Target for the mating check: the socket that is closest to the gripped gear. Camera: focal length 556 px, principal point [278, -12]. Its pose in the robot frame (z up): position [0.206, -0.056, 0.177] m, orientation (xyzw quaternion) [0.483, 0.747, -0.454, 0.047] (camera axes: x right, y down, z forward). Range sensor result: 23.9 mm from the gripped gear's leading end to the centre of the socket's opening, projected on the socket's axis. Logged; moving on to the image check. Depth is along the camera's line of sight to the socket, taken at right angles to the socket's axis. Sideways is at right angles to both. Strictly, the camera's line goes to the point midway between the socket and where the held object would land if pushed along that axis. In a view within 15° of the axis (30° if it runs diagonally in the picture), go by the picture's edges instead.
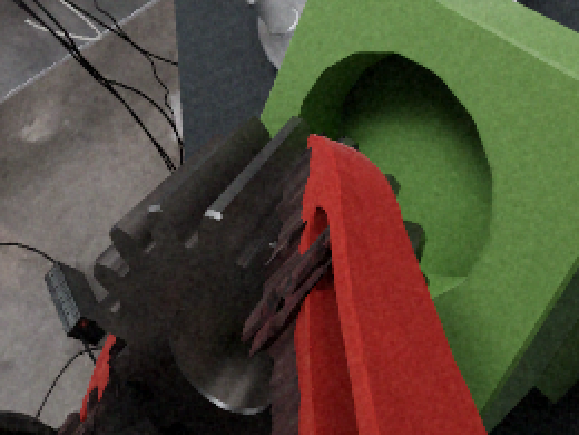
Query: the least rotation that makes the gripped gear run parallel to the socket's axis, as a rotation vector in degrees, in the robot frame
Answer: [18, -15, -13]

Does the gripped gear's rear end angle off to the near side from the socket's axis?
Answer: Yes

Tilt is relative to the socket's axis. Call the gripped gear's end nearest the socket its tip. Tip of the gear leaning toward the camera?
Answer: No

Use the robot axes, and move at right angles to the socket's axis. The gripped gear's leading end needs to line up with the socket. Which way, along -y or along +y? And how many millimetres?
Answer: -y, 2.7 mm

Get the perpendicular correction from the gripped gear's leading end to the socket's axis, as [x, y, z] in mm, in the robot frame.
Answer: [-4.5, -2.7, 3.3]

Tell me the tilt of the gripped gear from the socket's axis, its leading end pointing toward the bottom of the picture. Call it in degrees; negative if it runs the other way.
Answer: -24.9

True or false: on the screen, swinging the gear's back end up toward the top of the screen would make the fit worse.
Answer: False

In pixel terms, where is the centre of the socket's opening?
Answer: [377, 170]

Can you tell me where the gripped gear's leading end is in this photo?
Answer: [300, 232]

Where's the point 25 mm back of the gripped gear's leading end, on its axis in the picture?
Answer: [222, 355]

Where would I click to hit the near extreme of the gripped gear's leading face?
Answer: [406, 191]

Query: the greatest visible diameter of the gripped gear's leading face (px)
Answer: 269 px

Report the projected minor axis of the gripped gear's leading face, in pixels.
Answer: 192 px

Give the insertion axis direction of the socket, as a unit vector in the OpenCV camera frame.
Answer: [0.72, 0.07, 0.69]

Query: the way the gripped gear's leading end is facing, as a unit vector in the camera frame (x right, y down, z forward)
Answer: [0.43, -0.24, 0.87]

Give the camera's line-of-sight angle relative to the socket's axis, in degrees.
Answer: 38.1°

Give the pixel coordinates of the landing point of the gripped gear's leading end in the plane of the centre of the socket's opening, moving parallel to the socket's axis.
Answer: [385, 203]

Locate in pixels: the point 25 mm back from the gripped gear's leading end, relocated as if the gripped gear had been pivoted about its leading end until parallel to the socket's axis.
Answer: [170, 275]
